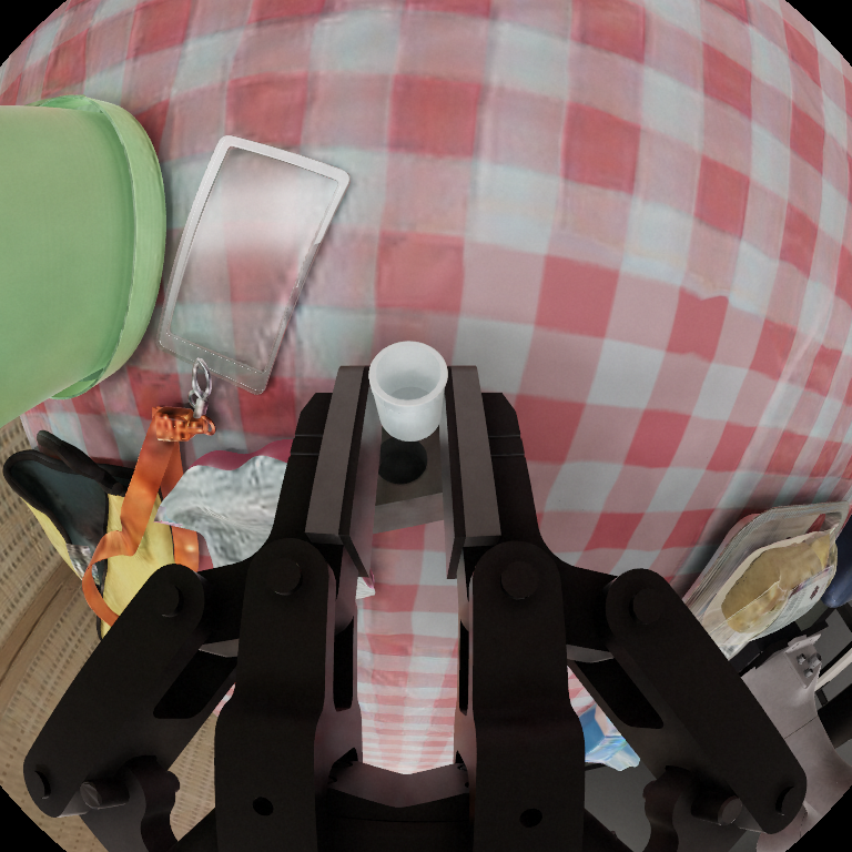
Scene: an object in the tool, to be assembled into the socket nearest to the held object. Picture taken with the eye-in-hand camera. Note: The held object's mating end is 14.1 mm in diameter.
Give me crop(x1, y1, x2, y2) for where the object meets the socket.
crop(260, 320, 510, 570)
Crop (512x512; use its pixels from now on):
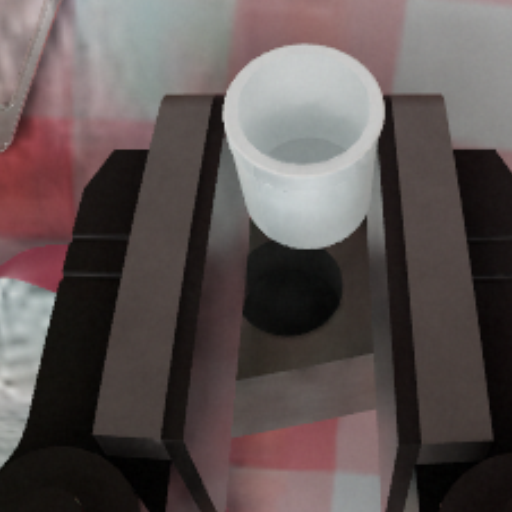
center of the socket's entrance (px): x=288, y=285
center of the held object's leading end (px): x=308, y=194
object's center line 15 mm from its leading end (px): x=304, y=120
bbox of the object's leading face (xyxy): [245, 139, 371, 252]
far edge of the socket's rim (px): x=283, y=237
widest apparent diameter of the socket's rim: 109 px
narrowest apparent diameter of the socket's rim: 98 px
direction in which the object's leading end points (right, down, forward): [-0.01, 0.43, 0.90]
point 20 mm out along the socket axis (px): x=278, y=213
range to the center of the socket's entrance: 11.1 cm
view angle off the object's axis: 27 degrees
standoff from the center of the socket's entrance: 27 mm
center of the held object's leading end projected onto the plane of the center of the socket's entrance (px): x=315, y=298
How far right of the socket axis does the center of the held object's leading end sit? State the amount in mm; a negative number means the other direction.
4
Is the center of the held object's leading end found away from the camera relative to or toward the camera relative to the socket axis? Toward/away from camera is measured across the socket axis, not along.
toward
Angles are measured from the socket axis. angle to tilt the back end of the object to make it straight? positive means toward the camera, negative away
-5°
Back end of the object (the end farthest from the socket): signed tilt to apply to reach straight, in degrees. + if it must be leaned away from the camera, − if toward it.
5°
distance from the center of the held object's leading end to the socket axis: 4 mm
